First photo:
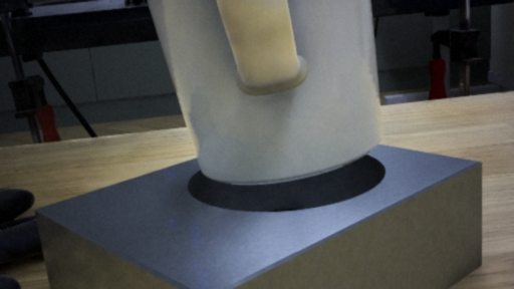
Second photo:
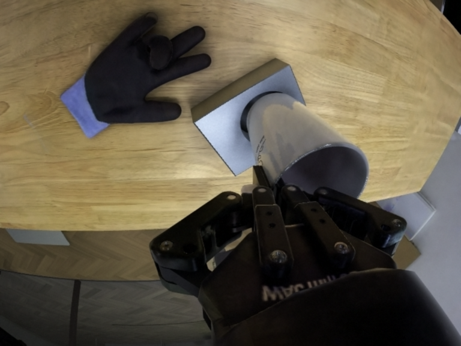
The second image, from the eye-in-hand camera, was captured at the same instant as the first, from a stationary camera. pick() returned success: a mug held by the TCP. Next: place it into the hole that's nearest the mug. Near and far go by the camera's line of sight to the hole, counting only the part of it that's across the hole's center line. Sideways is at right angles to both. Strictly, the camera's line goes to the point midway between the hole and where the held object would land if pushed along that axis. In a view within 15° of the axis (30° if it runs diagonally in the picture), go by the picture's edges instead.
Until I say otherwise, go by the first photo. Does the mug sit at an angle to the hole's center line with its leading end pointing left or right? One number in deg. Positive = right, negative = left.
6
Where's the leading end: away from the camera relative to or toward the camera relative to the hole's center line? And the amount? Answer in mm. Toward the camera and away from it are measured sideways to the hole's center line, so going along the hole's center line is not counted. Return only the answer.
away, 3.5 mm
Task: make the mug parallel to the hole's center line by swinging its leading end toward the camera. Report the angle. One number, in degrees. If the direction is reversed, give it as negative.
-1
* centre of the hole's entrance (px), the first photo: (285, 174)
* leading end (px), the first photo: (291, 153)
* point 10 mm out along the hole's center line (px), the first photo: (283, 148)
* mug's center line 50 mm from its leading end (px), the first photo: (264, 20)
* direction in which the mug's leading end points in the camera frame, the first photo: [0.20, 0.95, 0.25]
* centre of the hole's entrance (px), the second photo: (269, 119)
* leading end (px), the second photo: (274, 119)
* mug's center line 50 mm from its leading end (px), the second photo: (288, 140)
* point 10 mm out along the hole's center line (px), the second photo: (272, 123)
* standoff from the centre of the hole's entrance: 6.9 mm
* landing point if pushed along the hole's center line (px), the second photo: (272, 117)
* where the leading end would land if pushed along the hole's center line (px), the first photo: (292, 170)
